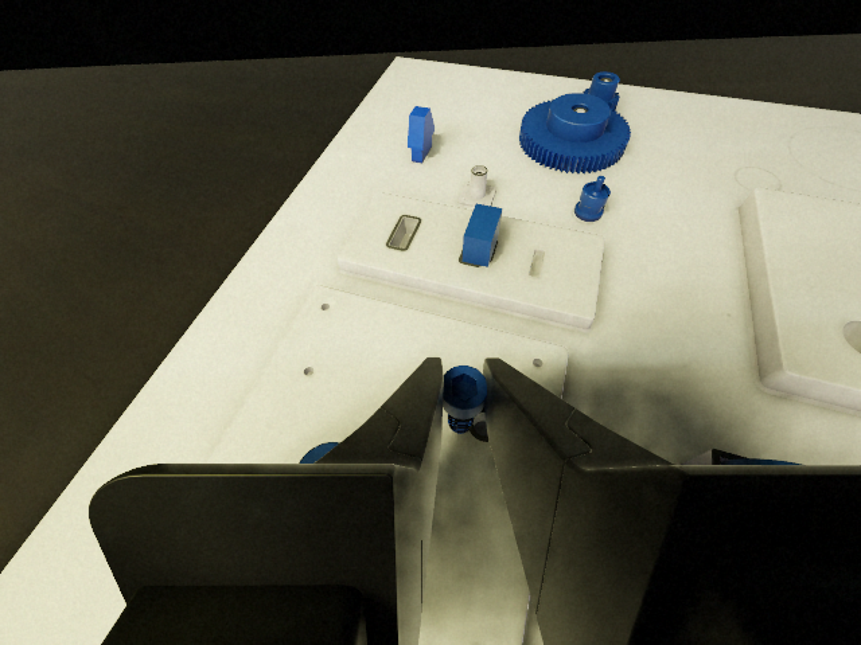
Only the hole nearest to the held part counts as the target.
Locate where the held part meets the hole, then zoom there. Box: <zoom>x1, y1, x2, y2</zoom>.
<zoom>370, 370, 510, 510</zoom>
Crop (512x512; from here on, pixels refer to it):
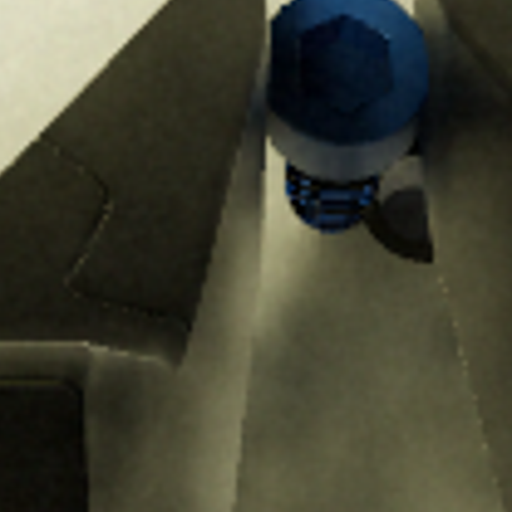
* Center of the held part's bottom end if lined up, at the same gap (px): [435, 153]
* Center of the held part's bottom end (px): [330, 187]
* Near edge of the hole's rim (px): [417, 242]
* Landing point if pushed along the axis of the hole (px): [326, 229]
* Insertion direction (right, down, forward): [0.03, 0.54, 0.84]

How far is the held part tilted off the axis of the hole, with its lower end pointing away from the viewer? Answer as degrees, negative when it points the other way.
0.7

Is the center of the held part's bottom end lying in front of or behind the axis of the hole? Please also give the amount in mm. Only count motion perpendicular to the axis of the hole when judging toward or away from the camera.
5.1 mm in front

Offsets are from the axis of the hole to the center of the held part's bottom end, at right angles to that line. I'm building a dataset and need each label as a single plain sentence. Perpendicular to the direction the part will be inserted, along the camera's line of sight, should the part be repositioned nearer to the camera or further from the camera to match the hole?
It should be repositioned further from the camera.

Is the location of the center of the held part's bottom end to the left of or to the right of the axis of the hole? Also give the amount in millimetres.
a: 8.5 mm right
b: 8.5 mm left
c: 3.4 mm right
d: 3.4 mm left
b

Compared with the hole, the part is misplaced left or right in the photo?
Left
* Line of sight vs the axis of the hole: 19.4°
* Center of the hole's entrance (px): [424, 197]
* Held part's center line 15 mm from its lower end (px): [336, 127]
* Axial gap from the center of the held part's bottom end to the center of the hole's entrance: 11.8 mm
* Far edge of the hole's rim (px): [431, 153]
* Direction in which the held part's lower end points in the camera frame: [0.03, 0.53, 0.85]
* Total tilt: 0.8°
